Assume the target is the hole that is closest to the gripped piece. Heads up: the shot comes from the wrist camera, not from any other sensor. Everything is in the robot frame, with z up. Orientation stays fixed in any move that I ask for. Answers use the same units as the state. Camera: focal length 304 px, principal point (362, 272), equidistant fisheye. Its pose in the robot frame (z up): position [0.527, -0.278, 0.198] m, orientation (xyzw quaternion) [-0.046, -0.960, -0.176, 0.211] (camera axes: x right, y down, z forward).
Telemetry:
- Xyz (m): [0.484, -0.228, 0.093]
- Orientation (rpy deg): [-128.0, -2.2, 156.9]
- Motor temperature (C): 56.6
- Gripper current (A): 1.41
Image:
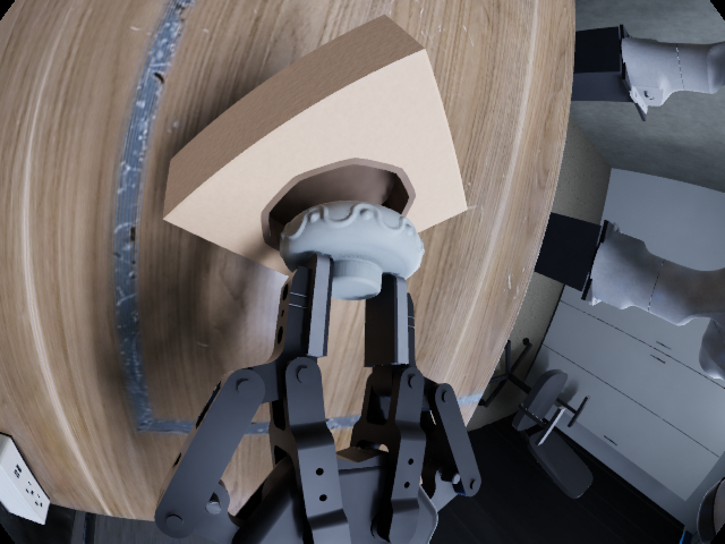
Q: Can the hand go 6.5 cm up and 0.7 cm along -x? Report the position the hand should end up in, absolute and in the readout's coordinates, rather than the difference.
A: [0.477, -0.228, 0.158]
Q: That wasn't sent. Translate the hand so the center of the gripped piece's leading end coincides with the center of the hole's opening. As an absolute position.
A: [0.486, -0.235, 0.085]
